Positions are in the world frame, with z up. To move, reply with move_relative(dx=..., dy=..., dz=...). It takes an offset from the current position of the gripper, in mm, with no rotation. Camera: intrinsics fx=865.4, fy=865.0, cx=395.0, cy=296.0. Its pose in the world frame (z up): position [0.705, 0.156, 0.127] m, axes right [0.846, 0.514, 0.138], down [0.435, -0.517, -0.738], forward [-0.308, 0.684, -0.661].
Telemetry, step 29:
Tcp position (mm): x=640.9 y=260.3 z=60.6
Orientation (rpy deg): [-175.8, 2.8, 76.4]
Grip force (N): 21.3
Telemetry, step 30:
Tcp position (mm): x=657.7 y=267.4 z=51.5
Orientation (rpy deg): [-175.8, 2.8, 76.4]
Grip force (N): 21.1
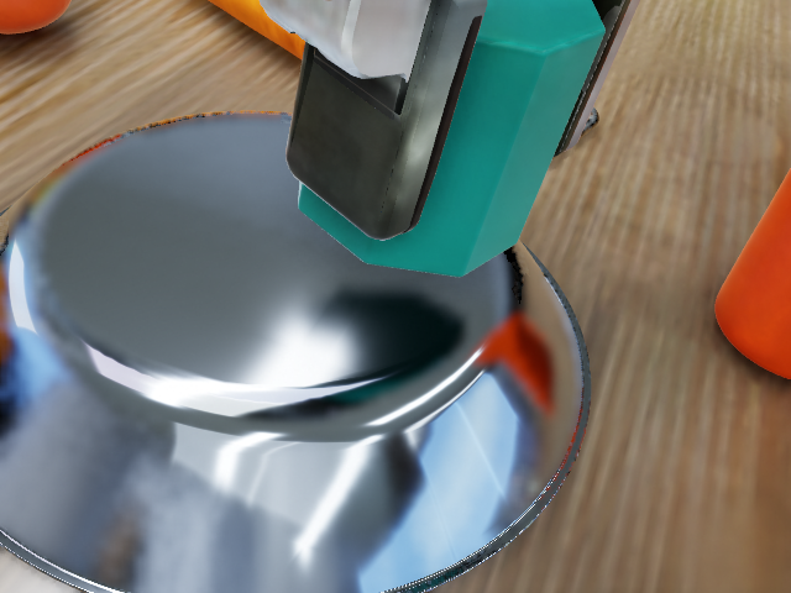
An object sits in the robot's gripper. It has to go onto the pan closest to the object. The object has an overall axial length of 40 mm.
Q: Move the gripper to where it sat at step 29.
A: move_relative(dx=-16.8, dy=-7.1, dz=9.1)
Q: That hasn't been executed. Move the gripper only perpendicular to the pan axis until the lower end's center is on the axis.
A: move_relative(dx=-24.2, dy=-3.7, dz=0.0)
